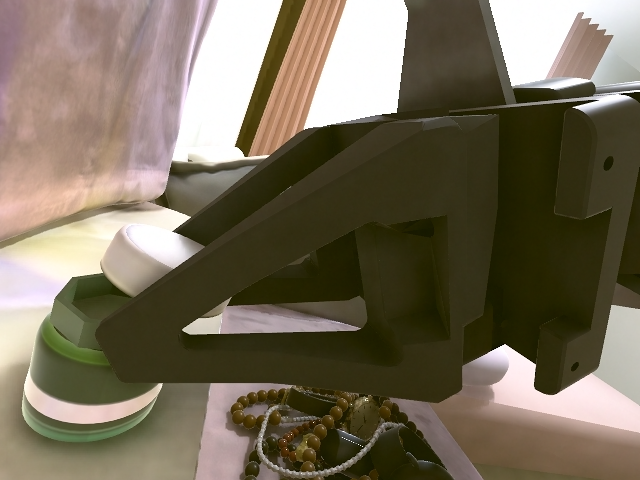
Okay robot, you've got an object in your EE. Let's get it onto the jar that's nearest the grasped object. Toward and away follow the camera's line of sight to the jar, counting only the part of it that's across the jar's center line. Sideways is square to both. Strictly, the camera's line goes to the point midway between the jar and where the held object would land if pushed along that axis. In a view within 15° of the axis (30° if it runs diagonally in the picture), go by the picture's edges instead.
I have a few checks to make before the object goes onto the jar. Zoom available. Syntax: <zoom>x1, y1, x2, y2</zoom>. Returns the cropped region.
<zoom>0, 170, 280, 450</zoom>
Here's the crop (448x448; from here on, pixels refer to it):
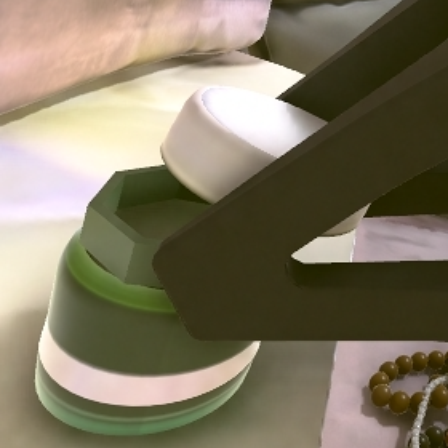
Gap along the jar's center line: 3.7 mm
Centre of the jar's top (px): [201, 202]
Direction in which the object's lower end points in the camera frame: [-0.50, 0.86, 0.08]
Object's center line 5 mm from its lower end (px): [283, 155]
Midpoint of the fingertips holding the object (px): [197, 232]
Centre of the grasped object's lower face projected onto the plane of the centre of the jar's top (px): [263, 201]

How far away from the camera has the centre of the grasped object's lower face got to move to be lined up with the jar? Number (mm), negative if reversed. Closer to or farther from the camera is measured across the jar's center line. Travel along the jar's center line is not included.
-3.5

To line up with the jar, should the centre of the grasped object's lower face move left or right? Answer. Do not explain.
Left

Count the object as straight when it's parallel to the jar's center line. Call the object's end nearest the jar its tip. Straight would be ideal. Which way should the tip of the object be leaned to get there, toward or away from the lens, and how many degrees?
Away from the lens, 2.4°

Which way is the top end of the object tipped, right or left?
It's tipped right.

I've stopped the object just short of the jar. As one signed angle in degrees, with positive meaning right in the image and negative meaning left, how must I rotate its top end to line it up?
-10.1°
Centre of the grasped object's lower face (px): [269, 181]
